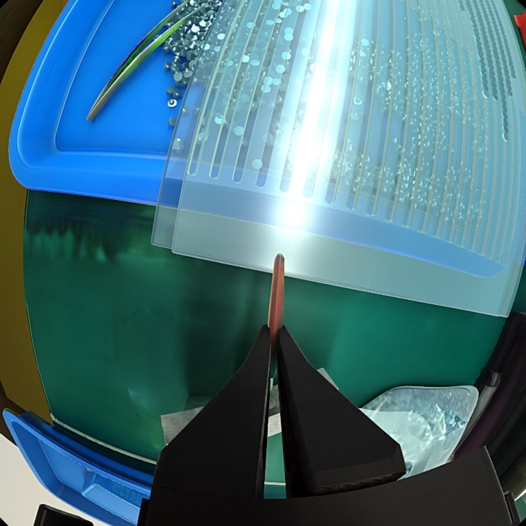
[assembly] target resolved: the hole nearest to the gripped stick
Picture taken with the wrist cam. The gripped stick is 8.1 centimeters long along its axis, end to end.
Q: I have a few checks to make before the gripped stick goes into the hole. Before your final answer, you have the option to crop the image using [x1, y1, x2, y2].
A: [230, 330, 330, 430]
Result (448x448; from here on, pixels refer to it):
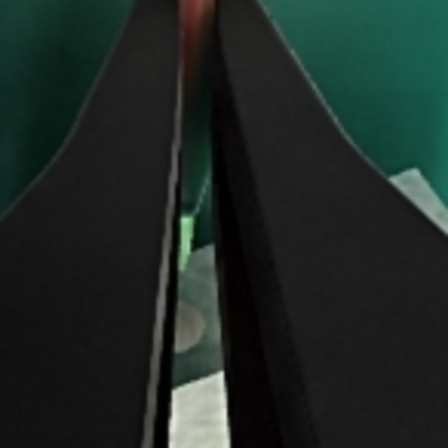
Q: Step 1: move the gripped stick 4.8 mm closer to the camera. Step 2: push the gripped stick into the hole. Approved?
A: Yes. It's already straight, so go ahead.
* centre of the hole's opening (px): (173, 326)
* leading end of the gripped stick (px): (180, 268)
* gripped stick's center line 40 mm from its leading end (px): (198, 43)
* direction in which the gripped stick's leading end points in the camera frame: [-0.02, 0.89, 0.46]
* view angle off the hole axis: 29°
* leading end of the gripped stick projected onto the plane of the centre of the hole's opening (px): (178, 294)
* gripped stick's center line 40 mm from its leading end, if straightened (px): (198, 52)
